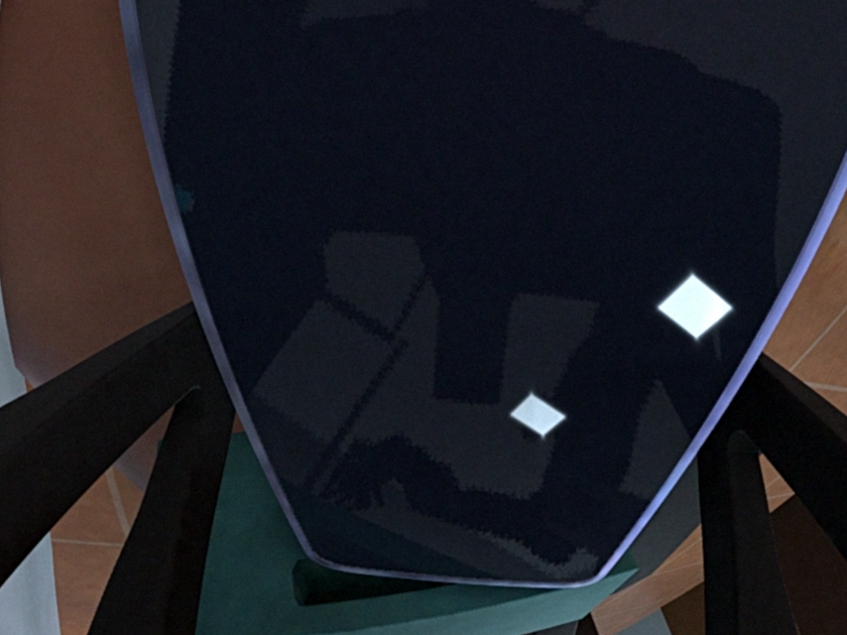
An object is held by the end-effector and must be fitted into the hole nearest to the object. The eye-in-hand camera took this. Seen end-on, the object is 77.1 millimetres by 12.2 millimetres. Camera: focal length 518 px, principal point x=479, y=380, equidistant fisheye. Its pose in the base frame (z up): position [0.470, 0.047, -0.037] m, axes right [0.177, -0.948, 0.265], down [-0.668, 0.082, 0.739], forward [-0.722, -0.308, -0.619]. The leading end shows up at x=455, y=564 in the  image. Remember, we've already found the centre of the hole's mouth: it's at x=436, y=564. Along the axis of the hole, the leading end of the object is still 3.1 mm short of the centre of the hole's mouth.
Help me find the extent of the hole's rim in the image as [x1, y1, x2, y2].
[290, 519, 573, 607]

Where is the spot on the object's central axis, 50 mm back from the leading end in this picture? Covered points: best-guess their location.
x=465, y=464

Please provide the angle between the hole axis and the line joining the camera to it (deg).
23 degrees

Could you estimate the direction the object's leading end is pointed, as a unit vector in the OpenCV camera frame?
[-0.08, 0.66, 0.74]

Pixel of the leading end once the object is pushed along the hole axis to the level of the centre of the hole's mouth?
x=453, y=568

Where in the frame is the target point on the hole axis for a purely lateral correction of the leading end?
x=437, y=560

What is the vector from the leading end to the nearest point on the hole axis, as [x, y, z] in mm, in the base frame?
[0.0, 4.4, -2.0]

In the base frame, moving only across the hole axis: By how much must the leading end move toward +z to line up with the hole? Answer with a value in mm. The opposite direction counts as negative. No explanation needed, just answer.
-2

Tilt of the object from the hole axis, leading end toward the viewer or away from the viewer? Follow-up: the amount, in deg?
Away, 2 degrees

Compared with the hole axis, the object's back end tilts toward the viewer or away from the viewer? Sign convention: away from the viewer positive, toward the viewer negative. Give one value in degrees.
-2

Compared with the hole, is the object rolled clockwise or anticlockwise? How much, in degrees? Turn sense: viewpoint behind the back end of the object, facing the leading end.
Clockwise, 18 degrees

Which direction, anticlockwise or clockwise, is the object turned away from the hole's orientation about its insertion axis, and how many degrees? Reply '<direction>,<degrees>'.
clockwise,18

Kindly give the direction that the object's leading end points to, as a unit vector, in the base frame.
[-0.99, -0.10, 0.01]

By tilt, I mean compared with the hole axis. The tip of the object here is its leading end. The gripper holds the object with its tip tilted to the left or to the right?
The tip is tilted to the right.

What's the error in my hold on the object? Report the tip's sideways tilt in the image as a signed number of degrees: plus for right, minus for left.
5°
